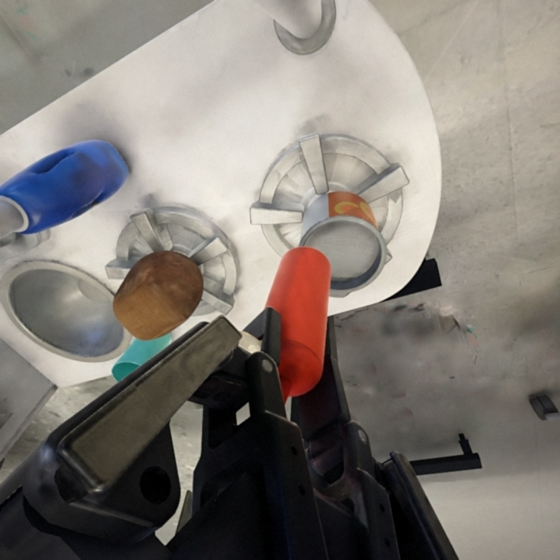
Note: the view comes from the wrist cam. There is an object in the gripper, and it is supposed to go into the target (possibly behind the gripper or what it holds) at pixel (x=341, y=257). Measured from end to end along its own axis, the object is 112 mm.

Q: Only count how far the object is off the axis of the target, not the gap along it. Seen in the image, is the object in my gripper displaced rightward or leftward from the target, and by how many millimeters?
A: Leftward, 25 mm

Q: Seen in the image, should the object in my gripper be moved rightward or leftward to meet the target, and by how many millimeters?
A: Rightward, 25 mm

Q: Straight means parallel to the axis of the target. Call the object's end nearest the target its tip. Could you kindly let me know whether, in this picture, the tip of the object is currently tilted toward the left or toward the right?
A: The tip is tilted toward the right.

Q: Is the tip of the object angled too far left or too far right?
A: Too far right

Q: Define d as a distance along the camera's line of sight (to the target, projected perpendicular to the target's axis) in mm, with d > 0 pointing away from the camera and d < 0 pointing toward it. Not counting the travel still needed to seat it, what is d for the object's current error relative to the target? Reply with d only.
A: -11

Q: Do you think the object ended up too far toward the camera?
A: Yes

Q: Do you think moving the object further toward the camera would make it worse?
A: Yes
